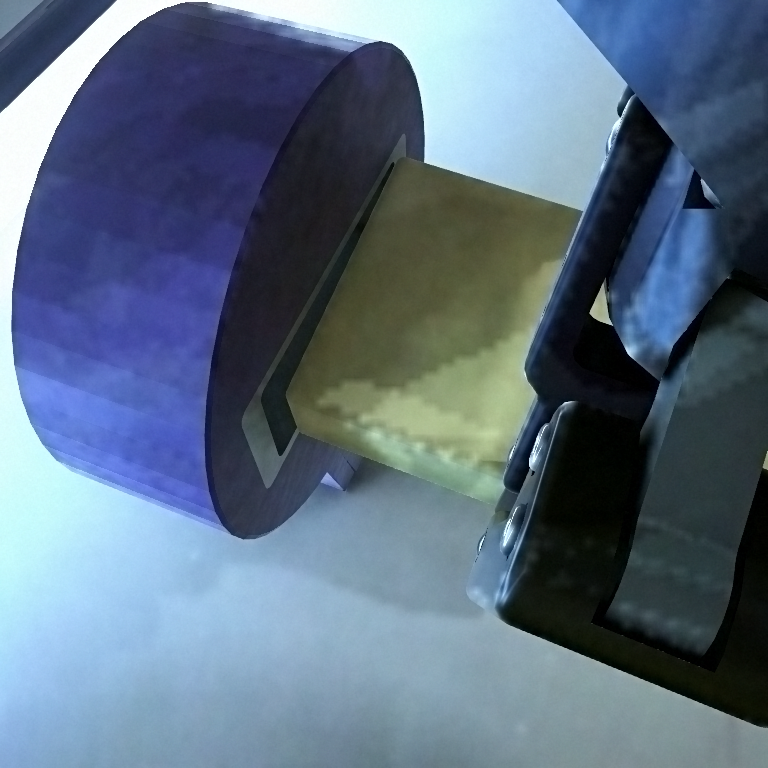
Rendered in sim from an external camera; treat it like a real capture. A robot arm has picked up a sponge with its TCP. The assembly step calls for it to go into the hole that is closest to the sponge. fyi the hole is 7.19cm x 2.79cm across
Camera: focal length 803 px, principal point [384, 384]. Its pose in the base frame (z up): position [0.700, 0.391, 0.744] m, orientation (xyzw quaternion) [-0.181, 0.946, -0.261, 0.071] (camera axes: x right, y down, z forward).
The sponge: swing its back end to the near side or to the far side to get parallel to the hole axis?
Near side

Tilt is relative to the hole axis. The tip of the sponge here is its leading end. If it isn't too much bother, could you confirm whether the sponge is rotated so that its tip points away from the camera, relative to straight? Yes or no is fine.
No

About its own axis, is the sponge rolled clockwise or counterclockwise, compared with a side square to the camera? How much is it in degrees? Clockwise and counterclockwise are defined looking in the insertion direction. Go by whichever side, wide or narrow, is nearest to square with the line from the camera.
Clockwise, 27 degrees

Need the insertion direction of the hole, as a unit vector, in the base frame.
[1.00, 0.00, 0.00]

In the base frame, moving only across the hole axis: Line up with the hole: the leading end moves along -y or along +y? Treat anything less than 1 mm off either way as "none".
+y

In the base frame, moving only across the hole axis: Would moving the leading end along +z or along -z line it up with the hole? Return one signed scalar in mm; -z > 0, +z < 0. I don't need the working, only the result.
1.4

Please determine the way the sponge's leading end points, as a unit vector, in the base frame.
[1.00, 0.01, 0.07]

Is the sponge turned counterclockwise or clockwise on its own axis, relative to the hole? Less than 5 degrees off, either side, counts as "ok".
Counterclockwise

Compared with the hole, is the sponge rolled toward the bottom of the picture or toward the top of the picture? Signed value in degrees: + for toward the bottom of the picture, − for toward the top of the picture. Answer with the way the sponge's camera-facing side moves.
8

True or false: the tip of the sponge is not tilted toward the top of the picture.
False

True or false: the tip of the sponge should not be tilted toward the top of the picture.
True

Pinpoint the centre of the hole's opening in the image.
[338, 304]

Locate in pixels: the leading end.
[347, 291]

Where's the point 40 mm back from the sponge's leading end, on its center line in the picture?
[510, 346]

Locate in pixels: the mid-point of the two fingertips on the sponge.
[581, 398]

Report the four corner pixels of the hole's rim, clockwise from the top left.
[394, 158], [397, 236], [280, 459], [259, 397]

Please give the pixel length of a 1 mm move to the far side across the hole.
1.3

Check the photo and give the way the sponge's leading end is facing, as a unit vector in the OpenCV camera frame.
[-0.93, -0.33, 0.17]

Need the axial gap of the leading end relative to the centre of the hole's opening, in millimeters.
0.9 mm

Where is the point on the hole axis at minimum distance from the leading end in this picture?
[342, 305]

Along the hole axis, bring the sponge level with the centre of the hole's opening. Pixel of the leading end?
[344, 290]
